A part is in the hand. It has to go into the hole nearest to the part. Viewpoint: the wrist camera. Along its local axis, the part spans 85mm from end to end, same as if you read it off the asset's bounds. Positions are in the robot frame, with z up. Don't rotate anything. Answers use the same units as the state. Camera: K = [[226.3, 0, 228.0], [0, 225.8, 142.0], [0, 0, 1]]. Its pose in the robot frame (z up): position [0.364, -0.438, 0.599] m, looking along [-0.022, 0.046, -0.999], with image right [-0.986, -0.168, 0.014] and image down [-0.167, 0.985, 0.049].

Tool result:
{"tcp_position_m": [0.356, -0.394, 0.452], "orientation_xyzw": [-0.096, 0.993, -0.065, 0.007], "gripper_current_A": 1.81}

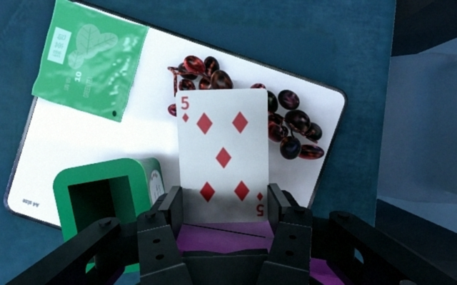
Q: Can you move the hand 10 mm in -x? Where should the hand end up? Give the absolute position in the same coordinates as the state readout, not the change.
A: [0.346, -0.394, 0.452]
